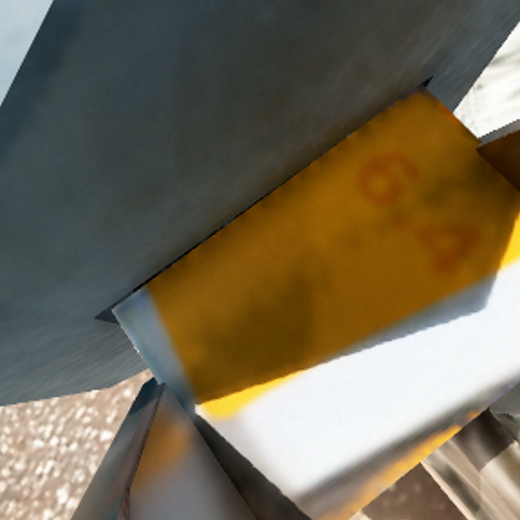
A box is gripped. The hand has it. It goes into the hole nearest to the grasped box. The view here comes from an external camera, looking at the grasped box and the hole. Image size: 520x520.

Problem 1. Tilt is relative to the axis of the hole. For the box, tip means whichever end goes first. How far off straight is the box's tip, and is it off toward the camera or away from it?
3.5°, away from the camera

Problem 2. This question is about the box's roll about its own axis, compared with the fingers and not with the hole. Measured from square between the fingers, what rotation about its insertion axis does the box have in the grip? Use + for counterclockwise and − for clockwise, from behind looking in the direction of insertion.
1.5°

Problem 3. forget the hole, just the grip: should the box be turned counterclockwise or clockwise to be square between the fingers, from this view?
clockwise

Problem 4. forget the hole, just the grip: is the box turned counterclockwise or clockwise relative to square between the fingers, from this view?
counterclockwise

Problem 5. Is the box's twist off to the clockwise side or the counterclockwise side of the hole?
counterclockwise

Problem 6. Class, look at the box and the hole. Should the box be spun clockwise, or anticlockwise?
clockwise

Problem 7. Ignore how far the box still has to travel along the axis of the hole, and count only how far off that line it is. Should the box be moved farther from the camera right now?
Yes

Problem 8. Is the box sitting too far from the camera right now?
No

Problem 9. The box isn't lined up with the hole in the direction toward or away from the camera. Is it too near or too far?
Too near
